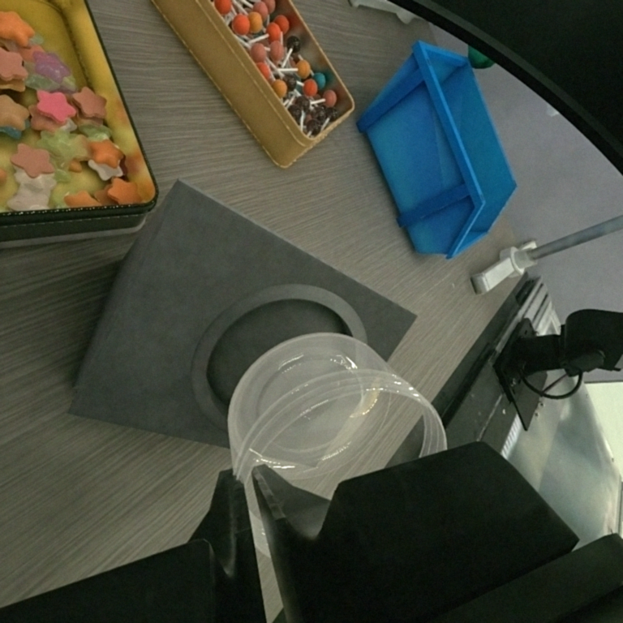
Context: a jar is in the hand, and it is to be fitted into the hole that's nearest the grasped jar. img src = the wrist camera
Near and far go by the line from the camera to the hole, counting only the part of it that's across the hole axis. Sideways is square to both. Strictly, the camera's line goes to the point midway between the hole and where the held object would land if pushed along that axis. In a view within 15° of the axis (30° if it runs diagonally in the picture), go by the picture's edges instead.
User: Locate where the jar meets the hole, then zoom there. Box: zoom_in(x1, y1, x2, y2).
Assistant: zoom_in(110, 200, 450, 540)
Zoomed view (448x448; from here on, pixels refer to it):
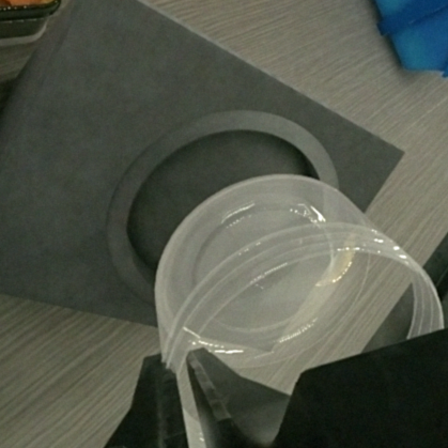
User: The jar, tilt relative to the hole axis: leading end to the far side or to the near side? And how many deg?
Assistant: 3° to the far side
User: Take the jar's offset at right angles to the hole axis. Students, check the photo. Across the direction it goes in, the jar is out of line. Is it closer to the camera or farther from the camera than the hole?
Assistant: Farther
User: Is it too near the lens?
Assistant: No
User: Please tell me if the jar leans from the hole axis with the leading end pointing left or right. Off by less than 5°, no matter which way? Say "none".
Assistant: none
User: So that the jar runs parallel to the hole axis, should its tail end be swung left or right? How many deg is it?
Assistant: 0°
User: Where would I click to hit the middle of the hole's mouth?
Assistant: (231, 223)
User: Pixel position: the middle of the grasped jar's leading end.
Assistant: (264, 267)
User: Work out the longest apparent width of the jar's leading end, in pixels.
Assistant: 203
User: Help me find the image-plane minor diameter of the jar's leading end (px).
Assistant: 160
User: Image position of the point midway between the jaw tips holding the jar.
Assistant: (176, 348)
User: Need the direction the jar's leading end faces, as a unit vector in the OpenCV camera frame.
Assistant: [-0.29, -0.34, 0.89]
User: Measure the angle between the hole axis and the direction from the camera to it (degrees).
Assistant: 36
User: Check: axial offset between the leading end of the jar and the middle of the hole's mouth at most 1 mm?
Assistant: no
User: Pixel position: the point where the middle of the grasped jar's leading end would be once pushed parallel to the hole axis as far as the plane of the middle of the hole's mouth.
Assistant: (248, 235)
